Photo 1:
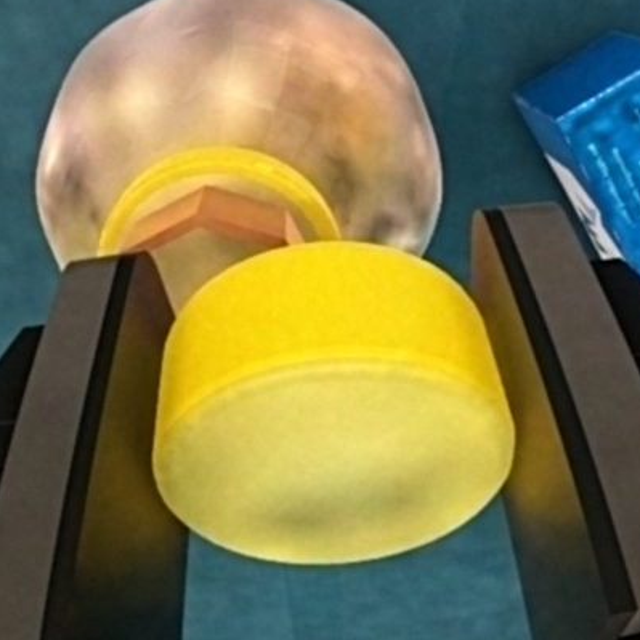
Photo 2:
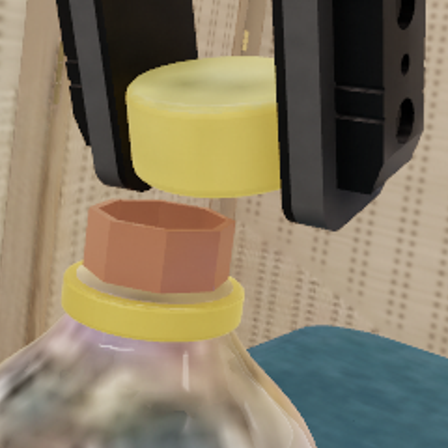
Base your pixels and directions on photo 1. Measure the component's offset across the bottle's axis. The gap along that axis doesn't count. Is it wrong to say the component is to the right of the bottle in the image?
No
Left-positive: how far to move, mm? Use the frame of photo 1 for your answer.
11.4 mm
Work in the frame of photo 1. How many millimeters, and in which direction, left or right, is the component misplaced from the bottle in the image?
11.4 mm, right
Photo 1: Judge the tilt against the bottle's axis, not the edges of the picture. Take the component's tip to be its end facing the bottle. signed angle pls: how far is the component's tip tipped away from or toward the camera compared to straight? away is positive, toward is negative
-16°
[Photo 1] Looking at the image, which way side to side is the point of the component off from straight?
Left
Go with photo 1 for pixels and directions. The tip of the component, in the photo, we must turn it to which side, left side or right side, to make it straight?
right
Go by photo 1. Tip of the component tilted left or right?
Left
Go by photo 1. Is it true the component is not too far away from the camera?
Yes
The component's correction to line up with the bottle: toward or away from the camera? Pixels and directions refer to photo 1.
Away
